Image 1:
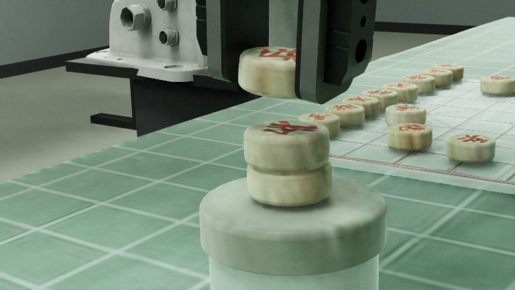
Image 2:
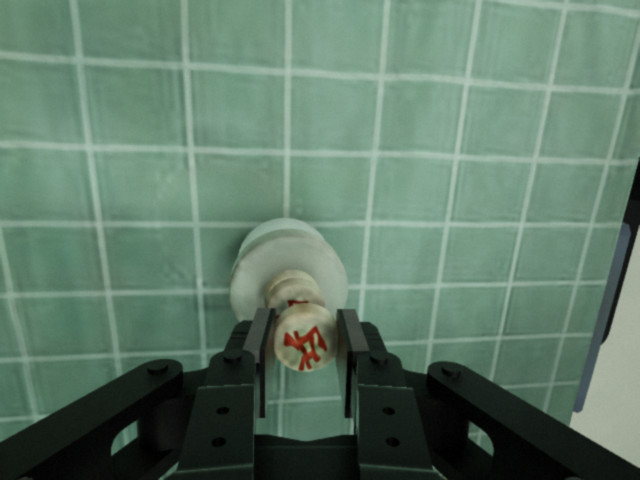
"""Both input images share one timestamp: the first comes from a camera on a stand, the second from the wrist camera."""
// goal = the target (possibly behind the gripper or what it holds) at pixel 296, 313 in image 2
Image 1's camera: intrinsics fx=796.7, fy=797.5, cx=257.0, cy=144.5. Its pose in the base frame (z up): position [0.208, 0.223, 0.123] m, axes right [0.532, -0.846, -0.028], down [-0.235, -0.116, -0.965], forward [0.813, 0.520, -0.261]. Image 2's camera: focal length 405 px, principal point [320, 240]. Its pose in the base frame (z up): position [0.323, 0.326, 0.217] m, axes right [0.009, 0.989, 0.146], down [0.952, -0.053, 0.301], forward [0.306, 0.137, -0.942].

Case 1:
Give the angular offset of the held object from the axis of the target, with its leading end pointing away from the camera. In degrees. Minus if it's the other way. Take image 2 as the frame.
1
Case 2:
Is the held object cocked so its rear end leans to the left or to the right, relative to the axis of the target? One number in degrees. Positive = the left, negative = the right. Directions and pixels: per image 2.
7
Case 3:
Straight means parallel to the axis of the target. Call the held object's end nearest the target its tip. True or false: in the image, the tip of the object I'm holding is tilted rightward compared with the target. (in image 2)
True
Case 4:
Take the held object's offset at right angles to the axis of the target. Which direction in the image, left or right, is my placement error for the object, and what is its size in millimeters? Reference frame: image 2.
Right, 2.4 mm
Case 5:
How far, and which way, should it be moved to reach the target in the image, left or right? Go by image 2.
2.4 mm left
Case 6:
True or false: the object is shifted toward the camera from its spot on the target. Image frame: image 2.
False
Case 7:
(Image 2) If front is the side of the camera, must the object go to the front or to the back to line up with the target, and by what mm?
To the front, 2.0 mm.
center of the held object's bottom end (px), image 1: [280, 88]
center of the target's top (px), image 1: [286, 128]
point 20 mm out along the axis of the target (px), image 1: [285, 60]
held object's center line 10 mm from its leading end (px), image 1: [283, 55]
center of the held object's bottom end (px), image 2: [306, 330]
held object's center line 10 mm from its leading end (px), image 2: [305, 344]
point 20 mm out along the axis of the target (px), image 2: [301, 339]
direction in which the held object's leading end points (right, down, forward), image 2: [-0.03, -0.30, 0.95]
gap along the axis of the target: 11.3 mm
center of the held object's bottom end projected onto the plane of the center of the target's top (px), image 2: [302, 316]
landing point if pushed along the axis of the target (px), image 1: [281, 126]
